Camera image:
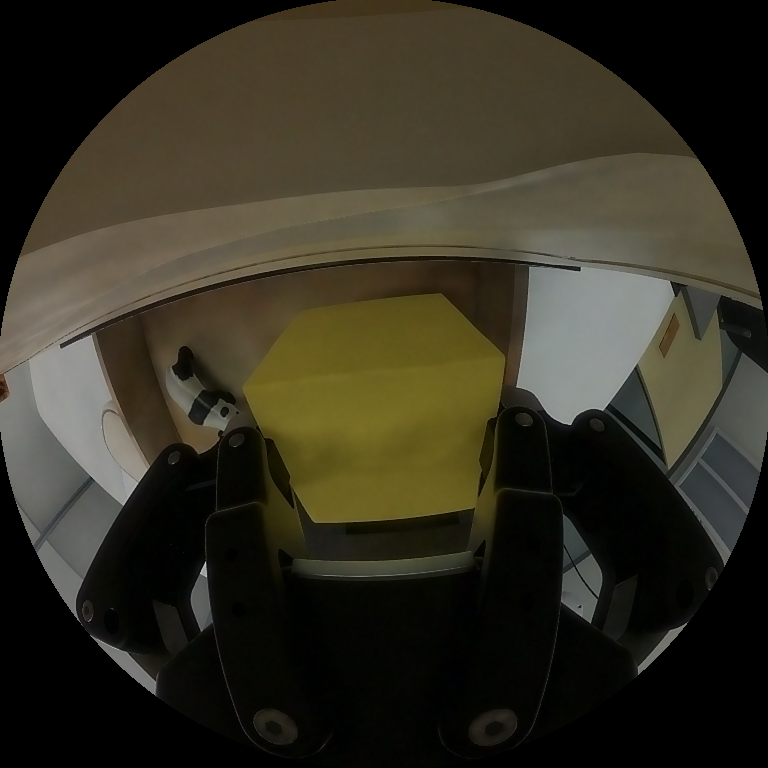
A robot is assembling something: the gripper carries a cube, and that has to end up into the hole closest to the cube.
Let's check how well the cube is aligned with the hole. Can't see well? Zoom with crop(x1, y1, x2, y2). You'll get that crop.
crop(220, 230, 550, 560)
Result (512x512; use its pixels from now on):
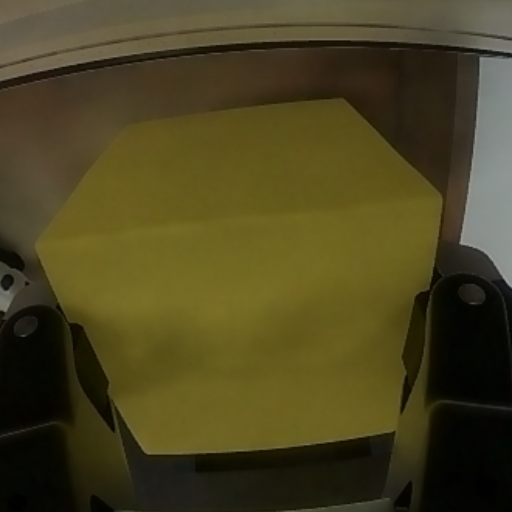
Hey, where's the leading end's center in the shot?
(262, 356)
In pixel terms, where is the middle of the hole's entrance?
(274, 366)
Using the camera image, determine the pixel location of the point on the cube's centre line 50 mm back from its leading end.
(238, 192)
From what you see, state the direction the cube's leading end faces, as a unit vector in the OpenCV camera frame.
[0.11, 0.84, 0.53]
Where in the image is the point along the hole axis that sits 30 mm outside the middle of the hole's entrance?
(270, 316)
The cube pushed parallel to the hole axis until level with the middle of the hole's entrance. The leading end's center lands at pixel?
(265, 372)
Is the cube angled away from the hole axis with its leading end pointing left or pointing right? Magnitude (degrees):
Right, 1°
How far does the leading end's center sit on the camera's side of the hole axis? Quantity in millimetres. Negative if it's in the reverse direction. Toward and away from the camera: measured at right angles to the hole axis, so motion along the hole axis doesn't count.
2
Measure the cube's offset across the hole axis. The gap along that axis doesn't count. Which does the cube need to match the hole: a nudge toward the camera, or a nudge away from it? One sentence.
It needs a nudge away from the camera.
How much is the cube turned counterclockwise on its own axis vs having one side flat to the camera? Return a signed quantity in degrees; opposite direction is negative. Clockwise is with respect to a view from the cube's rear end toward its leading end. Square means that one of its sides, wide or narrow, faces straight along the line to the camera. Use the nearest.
-3
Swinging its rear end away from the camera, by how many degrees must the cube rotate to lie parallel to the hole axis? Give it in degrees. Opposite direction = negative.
-16
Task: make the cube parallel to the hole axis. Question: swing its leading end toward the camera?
No
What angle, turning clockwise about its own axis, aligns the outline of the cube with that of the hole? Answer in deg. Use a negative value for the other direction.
0
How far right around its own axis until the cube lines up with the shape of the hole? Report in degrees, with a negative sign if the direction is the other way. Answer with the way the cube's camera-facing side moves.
0
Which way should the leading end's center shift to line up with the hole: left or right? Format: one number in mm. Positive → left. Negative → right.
-3
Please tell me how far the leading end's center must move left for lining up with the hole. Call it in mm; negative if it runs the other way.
-3
